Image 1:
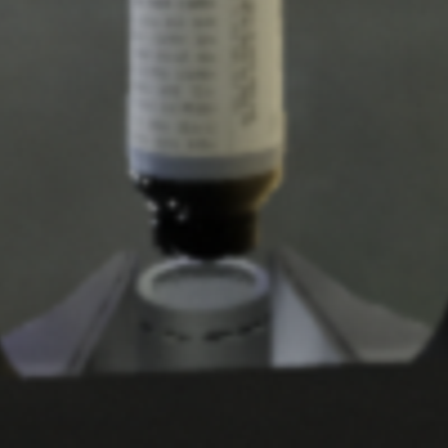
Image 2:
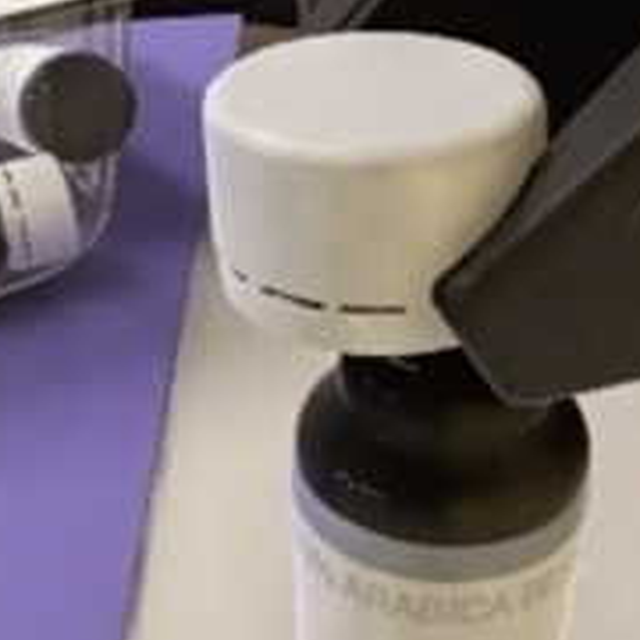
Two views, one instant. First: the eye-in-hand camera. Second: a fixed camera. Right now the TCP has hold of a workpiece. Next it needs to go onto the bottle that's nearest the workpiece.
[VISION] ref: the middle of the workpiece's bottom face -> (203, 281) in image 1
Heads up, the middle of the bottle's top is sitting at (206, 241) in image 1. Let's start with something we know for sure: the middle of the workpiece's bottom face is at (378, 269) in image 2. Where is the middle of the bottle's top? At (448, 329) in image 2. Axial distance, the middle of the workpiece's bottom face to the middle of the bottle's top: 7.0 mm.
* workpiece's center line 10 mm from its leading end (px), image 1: (204, 359)
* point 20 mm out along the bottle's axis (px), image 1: (206, 405)
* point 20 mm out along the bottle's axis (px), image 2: (452, 69)
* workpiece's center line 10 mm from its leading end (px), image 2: (374, 133)
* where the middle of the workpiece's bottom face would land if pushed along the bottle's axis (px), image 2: (378, 356)
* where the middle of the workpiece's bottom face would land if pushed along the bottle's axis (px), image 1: (203, 228)
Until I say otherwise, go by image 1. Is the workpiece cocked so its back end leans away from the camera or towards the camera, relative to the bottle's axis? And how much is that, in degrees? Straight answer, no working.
away, 1 degree
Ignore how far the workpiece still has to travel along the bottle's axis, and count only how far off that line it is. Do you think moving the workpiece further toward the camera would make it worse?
No
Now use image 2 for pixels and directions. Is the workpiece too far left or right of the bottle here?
left
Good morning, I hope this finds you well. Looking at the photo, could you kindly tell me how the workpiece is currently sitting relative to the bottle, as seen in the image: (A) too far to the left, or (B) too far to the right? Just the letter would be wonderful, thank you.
A
